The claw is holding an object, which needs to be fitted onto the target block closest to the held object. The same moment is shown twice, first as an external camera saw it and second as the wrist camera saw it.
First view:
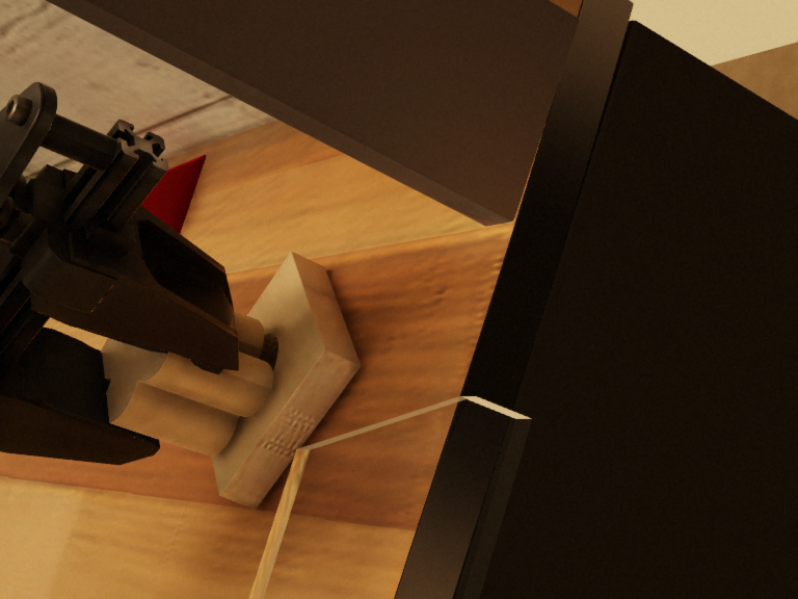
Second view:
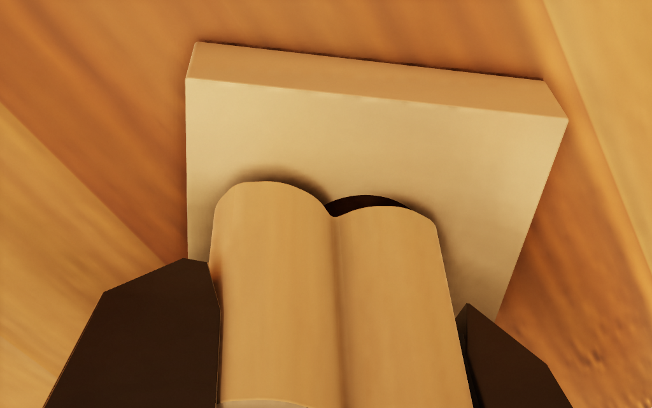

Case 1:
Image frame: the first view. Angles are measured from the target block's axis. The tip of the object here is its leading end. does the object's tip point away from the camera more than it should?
yes
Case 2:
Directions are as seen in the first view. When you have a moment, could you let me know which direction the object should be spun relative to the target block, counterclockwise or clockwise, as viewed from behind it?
Counterclockwise
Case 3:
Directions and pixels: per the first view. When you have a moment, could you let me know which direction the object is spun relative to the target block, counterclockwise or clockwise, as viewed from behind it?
Clockwise
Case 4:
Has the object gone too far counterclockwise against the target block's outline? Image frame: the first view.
No
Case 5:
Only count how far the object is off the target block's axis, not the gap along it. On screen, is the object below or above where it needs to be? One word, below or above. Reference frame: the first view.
below
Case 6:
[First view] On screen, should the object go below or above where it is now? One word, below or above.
above
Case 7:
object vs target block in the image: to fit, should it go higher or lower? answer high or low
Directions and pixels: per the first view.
high
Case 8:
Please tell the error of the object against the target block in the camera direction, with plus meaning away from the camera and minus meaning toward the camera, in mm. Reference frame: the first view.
+2 mm
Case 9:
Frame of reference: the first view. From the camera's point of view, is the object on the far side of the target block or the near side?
The far side
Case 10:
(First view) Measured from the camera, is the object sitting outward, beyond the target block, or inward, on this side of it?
Outward
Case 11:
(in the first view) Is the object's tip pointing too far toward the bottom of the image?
No
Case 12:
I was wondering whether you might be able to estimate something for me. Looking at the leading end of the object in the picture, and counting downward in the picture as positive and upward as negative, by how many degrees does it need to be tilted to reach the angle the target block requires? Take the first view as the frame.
+3°
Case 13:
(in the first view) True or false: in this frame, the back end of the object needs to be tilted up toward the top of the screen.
True
